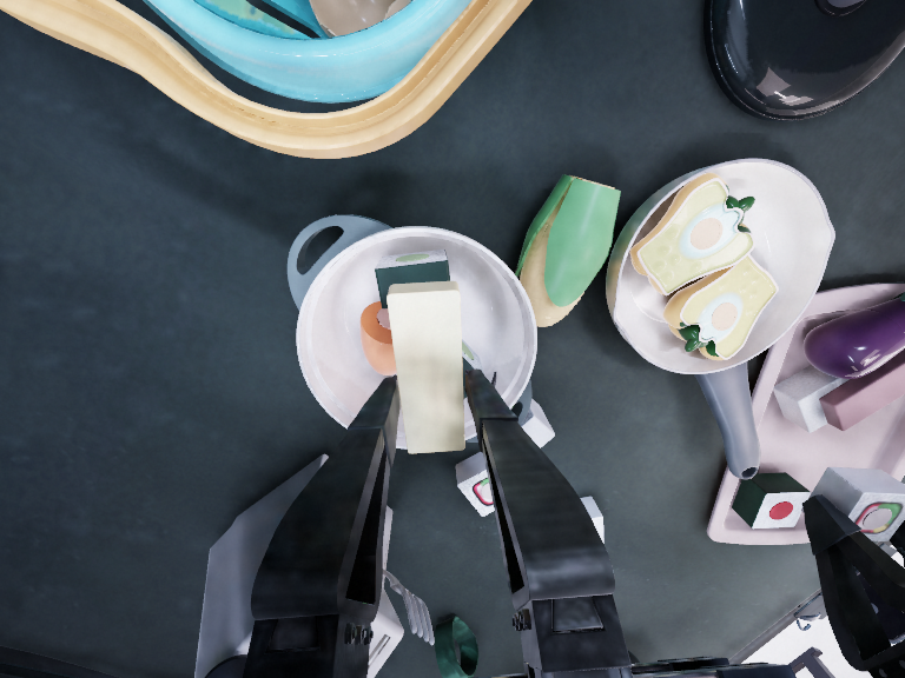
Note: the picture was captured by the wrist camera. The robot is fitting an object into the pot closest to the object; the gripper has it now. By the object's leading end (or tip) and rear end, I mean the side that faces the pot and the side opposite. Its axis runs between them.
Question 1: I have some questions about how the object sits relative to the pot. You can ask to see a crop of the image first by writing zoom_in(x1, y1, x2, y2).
zoom_in(280, 20, 770, 510)
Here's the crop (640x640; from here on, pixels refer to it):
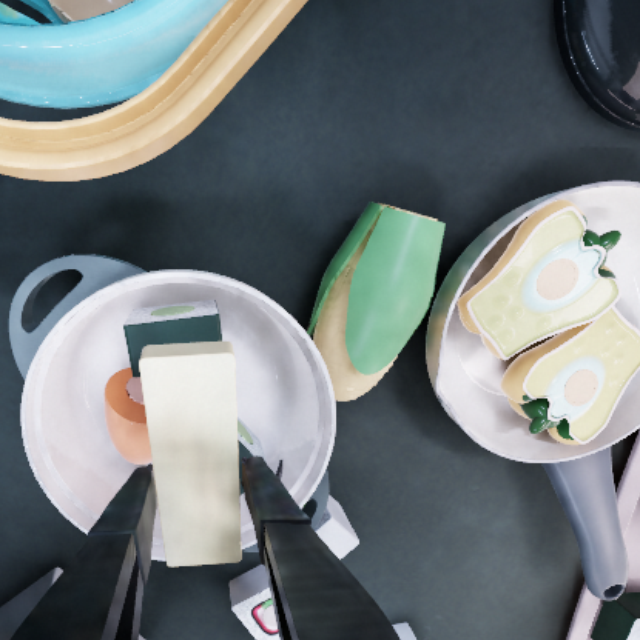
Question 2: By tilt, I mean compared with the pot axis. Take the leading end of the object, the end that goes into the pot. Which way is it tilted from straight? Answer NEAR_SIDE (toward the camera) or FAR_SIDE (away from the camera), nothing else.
NEAR_SIDE
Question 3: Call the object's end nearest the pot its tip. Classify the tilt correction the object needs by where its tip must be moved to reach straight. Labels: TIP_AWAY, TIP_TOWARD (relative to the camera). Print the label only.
TIP_AWAY
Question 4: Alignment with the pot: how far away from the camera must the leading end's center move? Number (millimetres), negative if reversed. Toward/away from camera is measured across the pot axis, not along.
4.7
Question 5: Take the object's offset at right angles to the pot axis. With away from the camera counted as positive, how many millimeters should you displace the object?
4.7 mm
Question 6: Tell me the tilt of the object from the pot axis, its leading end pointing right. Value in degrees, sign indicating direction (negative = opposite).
1
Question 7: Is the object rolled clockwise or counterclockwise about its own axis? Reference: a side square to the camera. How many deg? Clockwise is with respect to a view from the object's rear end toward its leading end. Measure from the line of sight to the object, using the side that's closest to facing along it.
counterclockwise, 4°
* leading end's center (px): (196, 455)
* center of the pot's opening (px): (182, 433)
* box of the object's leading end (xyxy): [141, 340, 239, 546]
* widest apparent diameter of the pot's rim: 306 px
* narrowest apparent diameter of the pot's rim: 280 px
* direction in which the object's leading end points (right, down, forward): [-0.05, -0.48, 0.88]
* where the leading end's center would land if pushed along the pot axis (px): (195, 421)
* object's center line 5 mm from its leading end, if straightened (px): (196, 462)
